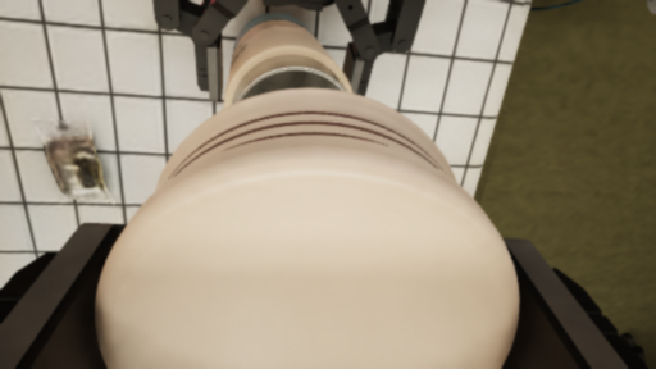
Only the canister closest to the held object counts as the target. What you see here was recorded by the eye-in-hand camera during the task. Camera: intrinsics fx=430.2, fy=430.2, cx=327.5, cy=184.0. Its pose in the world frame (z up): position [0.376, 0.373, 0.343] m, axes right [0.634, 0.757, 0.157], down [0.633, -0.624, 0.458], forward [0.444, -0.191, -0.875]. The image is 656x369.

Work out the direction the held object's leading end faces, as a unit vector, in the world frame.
[0.06, 0.08, -0.99]

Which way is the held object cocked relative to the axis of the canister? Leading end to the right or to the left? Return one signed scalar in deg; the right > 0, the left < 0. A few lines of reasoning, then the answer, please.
Leading end at (309, 236)
30 mm back along its center line: (313, 350)
If it were straight, that would be at (333, 347)
The difference has a component of 20.1 px to the left
At about 6.58 px/mm, that's 20.1 / 6.58 = 3.1 mm
Its tail end leans asin(3.1 / 30) = 6° that way, so its leading end points to the right
Final answer: 6

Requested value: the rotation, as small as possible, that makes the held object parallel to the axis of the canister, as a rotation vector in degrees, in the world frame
[-5, 3, 0]

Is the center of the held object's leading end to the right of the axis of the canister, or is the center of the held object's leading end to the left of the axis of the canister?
left

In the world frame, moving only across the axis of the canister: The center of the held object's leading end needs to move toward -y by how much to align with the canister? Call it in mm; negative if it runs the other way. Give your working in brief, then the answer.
Move to the right ≈ 3.0 mm, along [0.49, 0.87, 0.00]
Move further from the camera ≈ 14.8 mm, along [0.87, -0.49, 0.00]
y: 3.0 × 0.87 + 14.8 × -0.49 = -4.6 mm
Final answer: 4.6

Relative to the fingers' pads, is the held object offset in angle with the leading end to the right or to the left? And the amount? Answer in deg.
0°

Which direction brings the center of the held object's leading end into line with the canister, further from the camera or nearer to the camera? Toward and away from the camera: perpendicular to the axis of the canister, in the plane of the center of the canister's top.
further

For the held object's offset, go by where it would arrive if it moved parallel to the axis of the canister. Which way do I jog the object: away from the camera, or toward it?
away
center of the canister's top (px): (295, 132)
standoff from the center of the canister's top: 100.1 mm
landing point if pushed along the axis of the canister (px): (281, 101)
